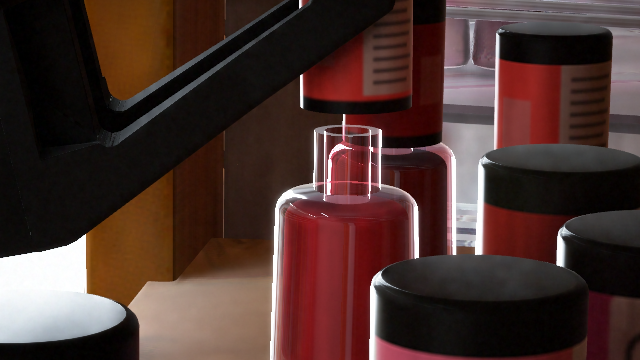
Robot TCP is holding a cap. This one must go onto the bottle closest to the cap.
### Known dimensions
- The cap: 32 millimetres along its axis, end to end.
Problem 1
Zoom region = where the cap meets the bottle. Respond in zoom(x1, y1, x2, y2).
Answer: zoom(260, 0, 440, 180)
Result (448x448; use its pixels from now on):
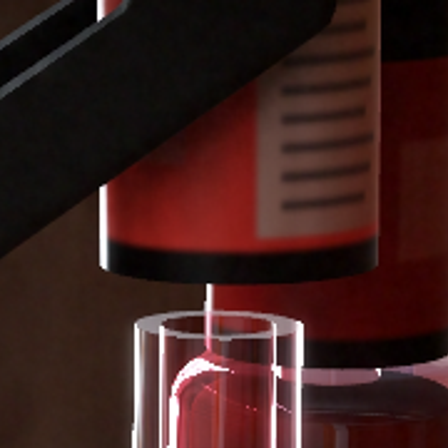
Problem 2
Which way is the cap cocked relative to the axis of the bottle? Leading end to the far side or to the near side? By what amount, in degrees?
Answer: 0.5° to the near side
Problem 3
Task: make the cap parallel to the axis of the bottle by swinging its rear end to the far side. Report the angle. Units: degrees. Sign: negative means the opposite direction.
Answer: -0.5
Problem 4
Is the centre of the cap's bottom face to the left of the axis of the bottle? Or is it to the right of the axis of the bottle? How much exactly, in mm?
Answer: 1.6 mm right
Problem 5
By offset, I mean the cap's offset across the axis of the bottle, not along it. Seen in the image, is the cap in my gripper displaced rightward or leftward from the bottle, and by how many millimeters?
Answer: Rightward, 1.6 mm
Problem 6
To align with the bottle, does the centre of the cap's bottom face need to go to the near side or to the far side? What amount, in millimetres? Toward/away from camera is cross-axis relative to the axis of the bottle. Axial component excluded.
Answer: 3.4 mm to the near side
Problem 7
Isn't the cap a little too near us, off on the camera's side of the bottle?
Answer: No
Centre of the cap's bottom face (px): [239, 263]
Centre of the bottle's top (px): [218, 325]
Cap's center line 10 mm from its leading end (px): [239, 136]
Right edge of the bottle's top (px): [303, 326]
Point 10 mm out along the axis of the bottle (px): [220, 197]
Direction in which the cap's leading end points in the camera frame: [0.01, 0.98, 0.19]
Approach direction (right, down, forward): [-0.01, 0.98, 0.20]
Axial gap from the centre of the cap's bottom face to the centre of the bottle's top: 4.3 mm
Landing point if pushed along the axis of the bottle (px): [238, 317]
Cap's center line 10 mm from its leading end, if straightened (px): [241, 136]
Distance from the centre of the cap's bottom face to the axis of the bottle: 3.7 mm
